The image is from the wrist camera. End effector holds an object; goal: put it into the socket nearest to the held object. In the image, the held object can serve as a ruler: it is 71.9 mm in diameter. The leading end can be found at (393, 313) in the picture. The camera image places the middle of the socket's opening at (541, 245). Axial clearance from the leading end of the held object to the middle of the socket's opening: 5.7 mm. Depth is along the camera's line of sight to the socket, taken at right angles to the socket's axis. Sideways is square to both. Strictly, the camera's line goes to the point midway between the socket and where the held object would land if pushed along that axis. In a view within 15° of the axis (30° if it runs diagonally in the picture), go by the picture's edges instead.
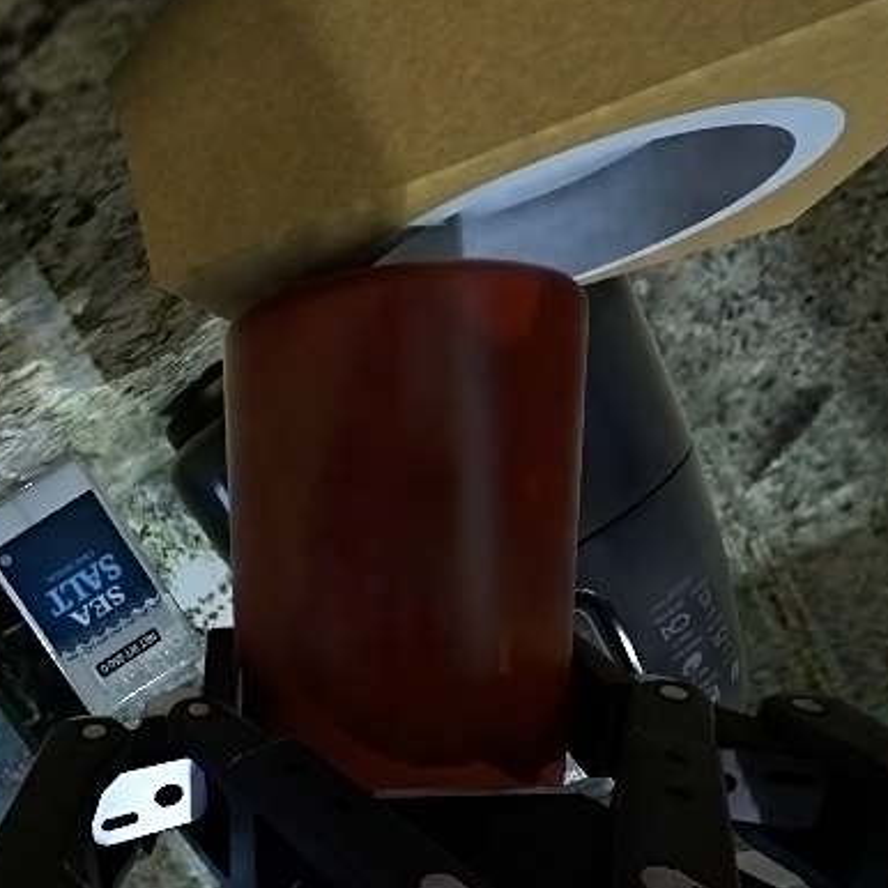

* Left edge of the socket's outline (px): (352, 307)
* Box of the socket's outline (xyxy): [350, 124, 794, 316]
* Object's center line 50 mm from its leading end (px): (392, 552)
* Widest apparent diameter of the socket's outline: 473 px
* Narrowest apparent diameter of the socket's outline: 106 px
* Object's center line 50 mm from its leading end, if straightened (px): (431, 548)
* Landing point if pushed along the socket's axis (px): (388, 285)
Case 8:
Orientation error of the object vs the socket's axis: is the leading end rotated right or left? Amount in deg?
Right, 9.3°
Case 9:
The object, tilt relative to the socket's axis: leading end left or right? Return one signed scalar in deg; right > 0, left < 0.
+9.3
